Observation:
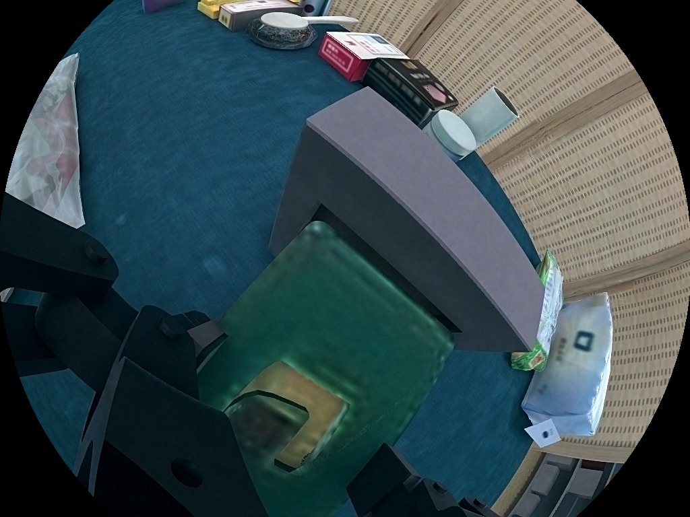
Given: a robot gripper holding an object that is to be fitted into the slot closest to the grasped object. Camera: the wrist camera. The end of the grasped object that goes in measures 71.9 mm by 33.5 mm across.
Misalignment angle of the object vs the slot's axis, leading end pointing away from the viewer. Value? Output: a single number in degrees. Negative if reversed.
0

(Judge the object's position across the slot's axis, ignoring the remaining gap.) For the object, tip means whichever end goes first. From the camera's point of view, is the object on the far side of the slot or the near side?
The far side

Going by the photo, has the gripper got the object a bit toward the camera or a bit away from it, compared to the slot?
A bit away from the camera, 2 mm.

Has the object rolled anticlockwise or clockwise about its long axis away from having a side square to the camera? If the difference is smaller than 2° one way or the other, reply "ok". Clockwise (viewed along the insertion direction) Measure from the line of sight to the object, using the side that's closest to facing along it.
Clockwise

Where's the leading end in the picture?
(375, 290)

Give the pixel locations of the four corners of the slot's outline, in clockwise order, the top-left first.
(317, 199), (463, 332), (410, 331), (296, 235)

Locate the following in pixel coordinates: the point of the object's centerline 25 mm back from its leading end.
(340, 342)

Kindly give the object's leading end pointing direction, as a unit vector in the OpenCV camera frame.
[0.55, -0.73, 0.41]

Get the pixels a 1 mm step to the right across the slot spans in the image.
2.5

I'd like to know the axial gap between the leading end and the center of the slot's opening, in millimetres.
2

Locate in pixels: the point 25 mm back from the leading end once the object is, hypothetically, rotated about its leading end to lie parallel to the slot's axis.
(340, 342)

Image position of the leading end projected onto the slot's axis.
(372, 287)

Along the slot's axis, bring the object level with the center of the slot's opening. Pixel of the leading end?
(378, 285)
